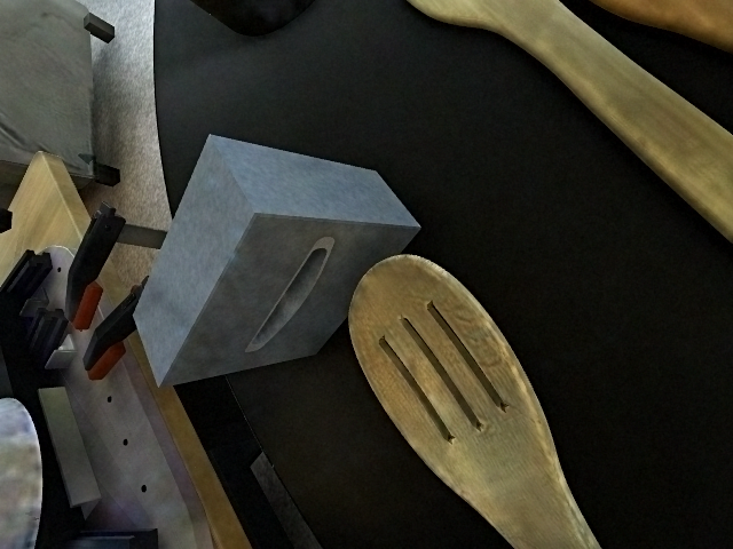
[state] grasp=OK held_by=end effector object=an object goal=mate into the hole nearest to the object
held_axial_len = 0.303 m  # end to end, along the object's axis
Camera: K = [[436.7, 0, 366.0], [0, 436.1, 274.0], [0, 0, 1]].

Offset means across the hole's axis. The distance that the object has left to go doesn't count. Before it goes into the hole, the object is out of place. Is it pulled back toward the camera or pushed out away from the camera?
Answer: Pulled back

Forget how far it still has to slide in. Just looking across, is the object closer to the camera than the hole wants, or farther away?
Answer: closer

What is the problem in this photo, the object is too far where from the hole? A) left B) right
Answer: B

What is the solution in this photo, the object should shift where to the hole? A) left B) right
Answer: A

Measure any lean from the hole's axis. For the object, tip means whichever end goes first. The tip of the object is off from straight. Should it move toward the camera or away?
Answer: away

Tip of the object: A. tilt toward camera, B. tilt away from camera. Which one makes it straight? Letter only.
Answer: B

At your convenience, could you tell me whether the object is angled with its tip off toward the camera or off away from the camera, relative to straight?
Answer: Toward
